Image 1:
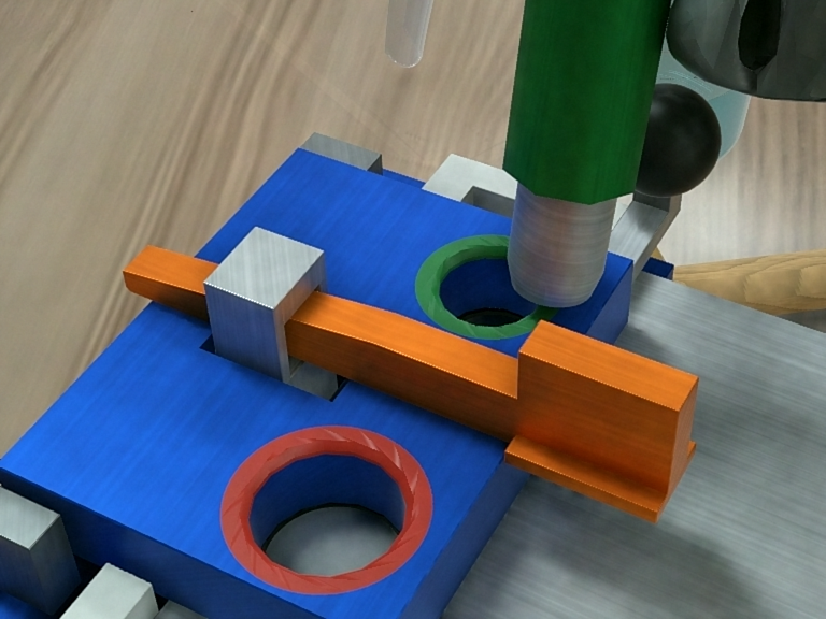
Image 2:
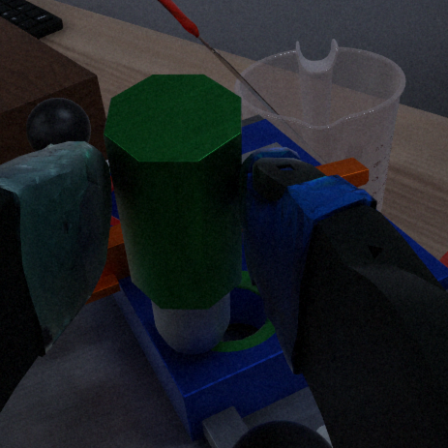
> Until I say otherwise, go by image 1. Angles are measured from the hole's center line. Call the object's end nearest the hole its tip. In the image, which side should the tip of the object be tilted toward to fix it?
Right
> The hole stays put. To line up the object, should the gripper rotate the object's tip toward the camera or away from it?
Rotate the tip 10° away from the camera.
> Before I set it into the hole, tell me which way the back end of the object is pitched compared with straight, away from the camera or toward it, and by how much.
Away from the camera by 10°
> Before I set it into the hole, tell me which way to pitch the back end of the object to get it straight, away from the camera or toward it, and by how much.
Toward the camera by 10°
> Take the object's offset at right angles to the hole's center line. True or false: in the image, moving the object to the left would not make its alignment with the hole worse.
True
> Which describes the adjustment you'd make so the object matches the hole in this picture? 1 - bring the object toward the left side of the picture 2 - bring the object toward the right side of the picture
1
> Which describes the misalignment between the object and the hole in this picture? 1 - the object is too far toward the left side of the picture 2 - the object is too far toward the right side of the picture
2
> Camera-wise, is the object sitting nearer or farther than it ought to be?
nearer
